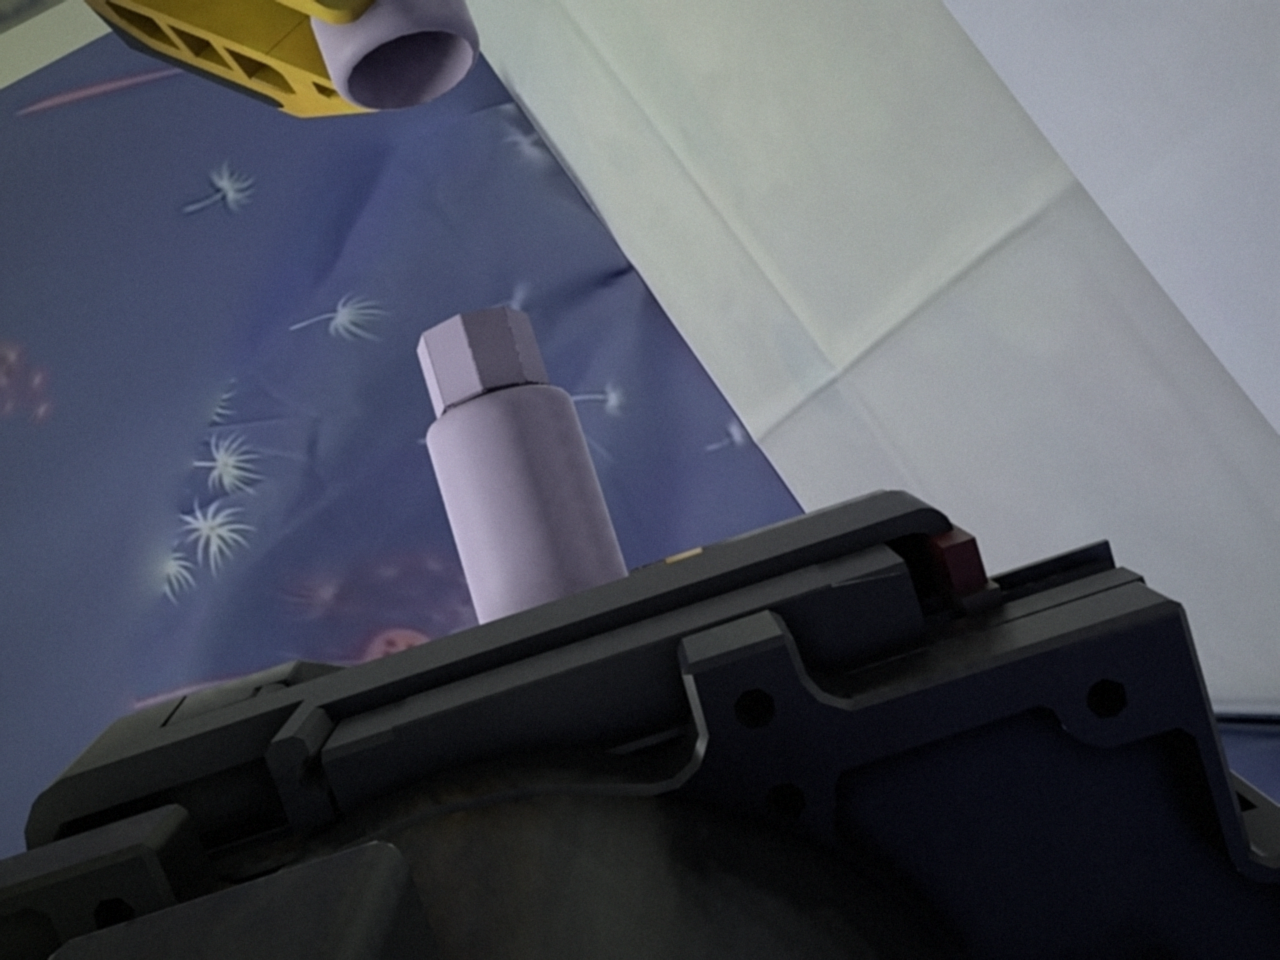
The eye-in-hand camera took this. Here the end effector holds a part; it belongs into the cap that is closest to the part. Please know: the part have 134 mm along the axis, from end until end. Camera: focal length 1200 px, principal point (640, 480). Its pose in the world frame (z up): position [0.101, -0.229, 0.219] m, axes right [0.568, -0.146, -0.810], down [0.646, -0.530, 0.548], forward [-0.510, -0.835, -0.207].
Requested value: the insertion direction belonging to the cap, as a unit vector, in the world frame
[-0.88, 0.41, -0.25]
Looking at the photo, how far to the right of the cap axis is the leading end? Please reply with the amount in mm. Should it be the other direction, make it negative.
-4.9
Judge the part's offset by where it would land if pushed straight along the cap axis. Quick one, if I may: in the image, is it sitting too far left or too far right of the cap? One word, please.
left
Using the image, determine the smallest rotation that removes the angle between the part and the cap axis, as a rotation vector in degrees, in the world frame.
[2, 3, -1]
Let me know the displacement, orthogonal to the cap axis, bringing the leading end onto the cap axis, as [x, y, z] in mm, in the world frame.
[5.8, 10.5, -3.5]
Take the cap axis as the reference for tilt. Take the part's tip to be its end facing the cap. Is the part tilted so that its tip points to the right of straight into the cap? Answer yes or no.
yes
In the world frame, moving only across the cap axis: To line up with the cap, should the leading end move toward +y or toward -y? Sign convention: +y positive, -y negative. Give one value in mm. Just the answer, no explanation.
+10.5
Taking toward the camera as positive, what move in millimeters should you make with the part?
11.5 mm
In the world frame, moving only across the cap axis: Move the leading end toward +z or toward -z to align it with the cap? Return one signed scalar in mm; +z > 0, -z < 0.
-3.5
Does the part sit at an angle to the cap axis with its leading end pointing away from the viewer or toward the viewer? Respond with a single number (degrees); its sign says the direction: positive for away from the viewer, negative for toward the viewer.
+1
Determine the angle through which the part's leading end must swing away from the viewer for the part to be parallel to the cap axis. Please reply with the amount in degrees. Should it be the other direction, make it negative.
-1
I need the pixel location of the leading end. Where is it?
(472, 331)
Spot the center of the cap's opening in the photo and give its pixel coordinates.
(410, 71)
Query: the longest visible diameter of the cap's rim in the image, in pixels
131 px
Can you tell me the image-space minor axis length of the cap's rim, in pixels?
70 px
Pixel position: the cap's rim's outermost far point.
(421, 103)
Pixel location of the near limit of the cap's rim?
(398, 35)
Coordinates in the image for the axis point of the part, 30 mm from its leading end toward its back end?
(531, 526)
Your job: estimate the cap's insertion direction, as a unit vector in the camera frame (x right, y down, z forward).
[-0.36, -0.92, 0.16]
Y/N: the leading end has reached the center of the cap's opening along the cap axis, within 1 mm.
no
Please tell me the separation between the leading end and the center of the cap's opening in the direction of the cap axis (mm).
35.0 mm
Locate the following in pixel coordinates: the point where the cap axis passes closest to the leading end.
(495, 294)
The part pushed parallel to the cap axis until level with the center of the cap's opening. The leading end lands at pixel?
(393, 121)
